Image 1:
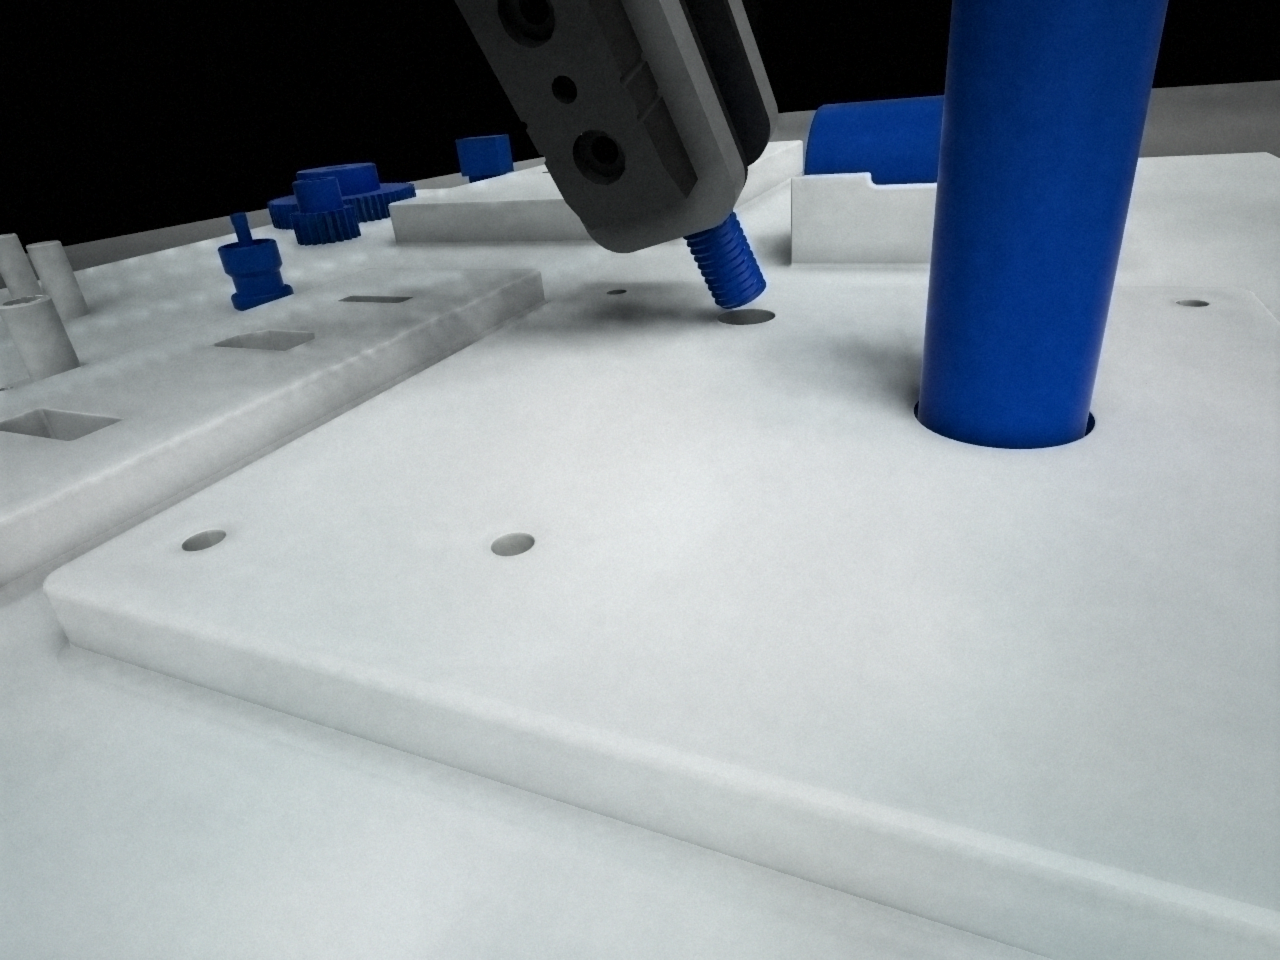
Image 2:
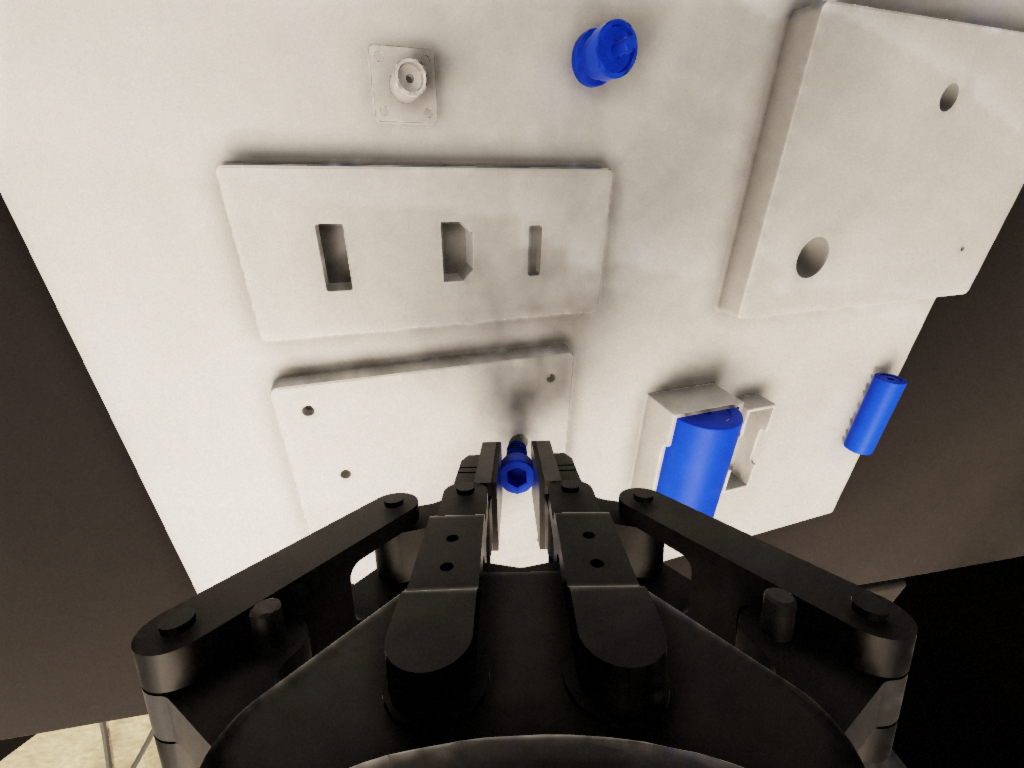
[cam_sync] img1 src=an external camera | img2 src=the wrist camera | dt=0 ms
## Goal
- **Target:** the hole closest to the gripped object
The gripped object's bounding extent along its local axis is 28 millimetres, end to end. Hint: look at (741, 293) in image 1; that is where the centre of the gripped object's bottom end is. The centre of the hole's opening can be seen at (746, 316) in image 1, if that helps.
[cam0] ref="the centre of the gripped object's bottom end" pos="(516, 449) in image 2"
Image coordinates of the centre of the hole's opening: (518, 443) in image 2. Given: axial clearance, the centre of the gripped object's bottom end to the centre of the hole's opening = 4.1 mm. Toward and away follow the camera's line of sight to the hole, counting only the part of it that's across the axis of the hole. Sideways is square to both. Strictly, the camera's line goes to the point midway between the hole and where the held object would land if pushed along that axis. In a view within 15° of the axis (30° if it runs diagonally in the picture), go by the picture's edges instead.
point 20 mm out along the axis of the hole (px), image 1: (742, 182)
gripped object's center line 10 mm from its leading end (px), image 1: (714, 237)
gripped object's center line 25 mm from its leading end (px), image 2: (516, 473)
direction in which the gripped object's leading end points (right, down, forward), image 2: [0.01, -0.20, 0.98]
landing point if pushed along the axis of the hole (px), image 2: (513, 444)
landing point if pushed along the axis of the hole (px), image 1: (741, 320)

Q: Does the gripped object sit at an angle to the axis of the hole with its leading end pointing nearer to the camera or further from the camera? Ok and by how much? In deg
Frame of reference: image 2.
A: further, 22.9 deg

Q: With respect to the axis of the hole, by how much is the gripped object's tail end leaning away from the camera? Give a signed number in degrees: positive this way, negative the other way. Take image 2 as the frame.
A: -22.9

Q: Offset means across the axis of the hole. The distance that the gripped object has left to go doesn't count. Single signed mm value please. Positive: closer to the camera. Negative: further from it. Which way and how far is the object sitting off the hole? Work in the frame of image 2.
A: 1

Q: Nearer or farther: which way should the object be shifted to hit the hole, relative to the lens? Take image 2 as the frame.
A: Farther

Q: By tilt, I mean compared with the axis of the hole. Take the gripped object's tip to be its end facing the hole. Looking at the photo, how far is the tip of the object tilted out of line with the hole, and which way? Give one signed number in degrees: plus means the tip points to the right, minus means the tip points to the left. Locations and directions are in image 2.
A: 9.5°

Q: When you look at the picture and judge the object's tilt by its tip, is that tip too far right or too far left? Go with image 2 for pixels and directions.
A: The tip is too far right.

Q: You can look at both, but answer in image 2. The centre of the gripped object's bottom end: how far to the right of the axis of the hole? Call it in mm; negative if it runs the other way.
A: -2

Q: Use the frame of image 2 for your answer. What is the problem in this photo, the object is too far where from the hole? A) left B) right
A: A

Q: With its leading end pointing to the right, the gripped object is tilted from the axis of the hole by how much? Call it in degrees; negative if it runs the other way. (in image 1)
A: +21.0

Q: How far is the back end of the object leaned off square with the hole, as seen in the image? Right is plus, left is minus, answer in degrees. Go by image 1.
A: -21.0°
